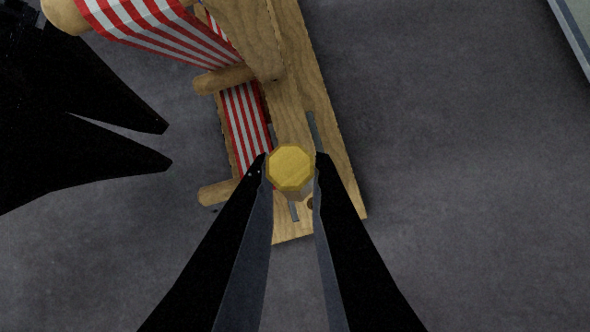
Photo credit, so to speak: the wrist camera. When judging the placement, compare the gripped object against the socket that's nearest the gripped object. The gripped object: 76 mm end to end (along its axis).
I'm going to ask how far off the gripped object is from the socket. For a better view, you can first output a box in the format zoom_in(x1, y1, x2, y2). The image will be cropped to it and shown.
zoom_in(260, 150, 360, 250)
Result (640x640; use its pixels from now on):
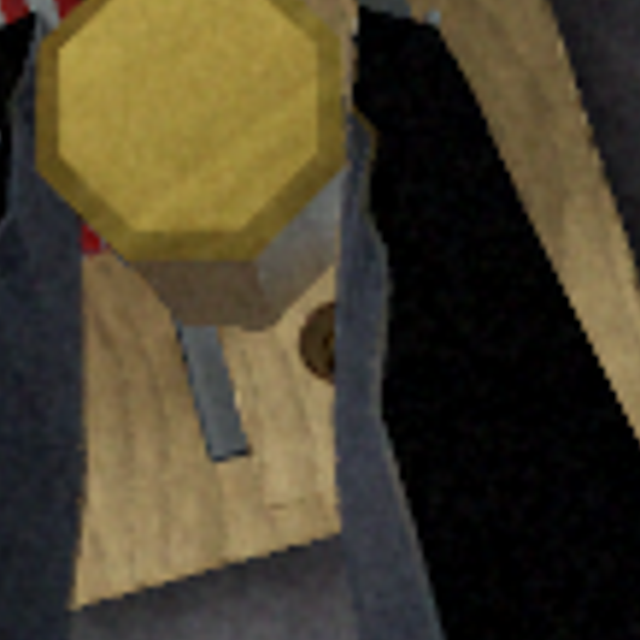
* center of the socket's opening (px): [339, 342]
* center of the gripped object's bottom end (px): [253, 294]
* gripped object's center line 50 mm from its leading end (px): [222, 201]
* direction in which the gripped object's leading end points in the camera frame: [0.05, 0.20, 0.98]
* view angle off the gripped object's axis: 6°
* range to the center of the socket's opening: 17.3 cm
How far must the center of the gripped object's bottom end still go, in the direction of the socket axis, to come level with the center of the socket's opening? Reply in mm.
Can't tell exactly from nearly end-on: roughly 29 to 47 mm. A look from the side would help.
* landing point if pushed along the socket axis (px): [285, 319]
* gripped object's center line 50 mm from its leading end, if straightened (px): [158, 220]
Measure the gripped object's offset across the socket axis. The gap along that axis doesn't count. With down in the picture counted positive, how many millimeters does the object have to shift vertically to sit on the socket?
2 mm
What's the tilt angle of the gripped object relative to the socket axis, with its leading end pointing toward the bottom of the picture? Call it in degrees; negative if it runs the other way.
1
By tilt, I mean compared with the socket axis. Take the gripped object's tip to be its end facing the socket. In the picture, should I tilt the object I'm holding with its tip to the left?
No
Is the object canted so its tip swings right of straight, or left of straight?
Left
